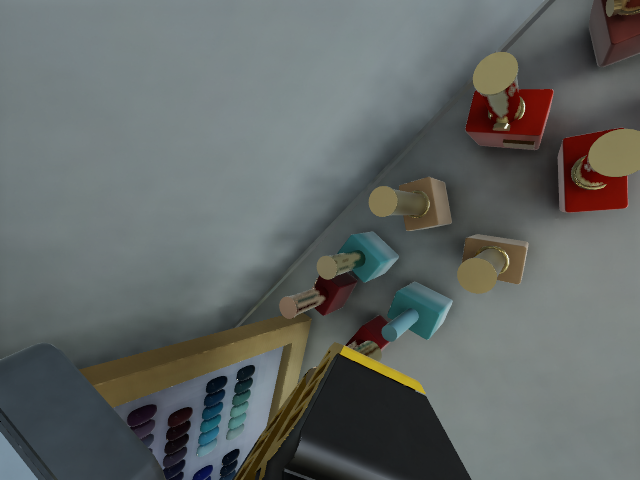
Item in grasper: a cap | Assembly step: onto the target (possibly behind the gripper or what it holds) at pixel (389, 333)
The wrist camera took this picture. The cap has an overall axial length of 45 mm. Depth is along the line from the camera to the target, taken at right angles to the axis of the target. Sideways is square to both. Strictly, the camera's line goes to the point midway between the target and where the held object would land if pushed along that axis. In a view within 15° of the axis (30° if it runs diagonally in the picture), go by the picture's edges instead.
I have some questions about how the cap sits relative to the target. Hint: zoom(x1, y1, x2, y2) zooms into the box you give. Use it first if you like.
zoom(310, 310, 410, 410)
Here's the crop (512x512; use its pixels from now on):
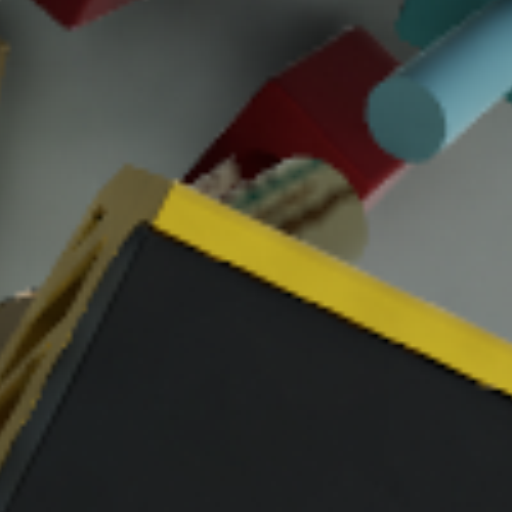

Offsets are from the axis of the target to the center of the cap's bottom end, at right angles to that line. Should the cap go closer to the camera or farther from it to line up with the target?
Closer

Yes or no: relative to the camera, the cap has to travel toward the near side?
Yes

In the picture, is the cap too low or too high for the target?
It's too low in the picture.
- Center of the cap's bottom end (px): [312, 217]
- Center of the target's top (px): [405, 120]
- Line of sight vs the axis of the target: 30 degrees
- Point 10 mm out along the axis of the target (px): [368, 150]
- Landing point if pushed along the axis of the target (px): [365, 173]
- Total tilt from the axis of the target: 4 degrees
